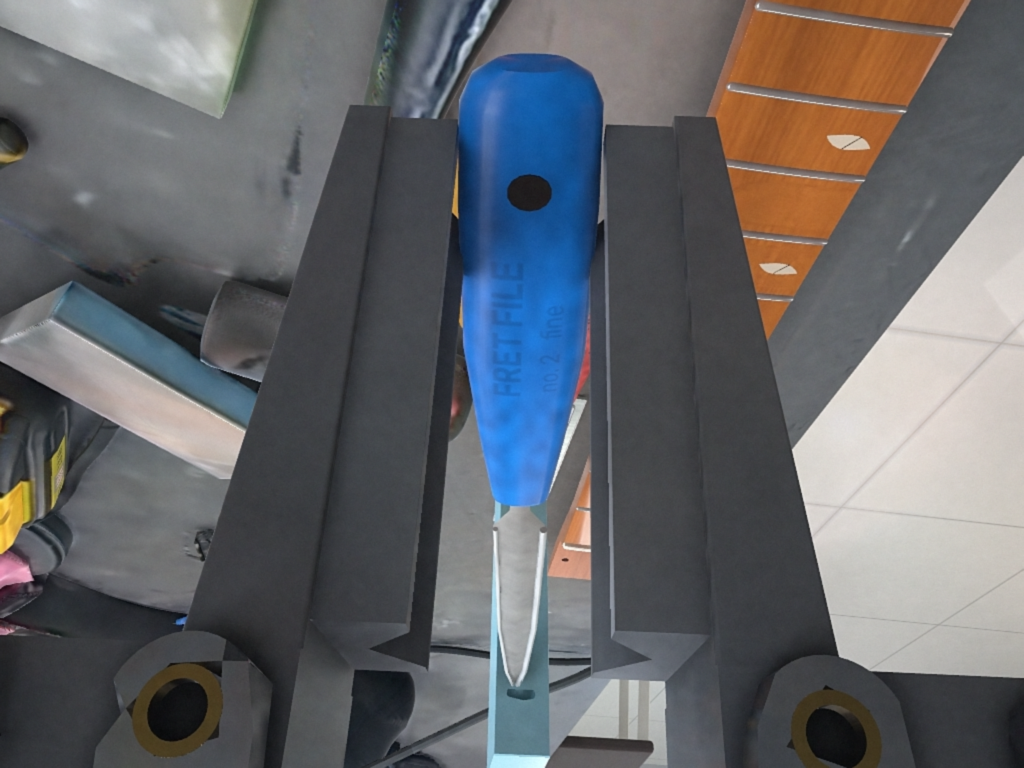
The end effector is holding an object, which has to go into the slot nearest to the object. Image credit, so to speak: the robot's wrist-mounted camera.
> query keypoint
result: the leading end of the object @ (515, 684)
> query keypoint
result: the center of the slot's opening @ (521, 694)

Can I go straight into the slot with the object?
No. Swing the object's tail end 5° right, pivoting on its leading end. Shift the object 2.5 mm right and 2.0 mm closer to the camera. Then guide it straight in.
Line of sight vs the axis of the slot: 18°
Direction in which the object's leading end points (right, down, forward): [0.00, 0.61, 0.79]

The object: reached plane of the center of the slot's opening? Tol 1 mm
Yes
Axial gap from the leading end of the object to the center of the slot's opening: 0.8 mm
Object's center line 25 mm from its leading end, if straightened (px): (524, 655)
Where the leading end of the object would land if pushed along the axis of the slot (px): (515, 685)
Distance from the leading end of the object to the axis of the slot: 3.2 mm
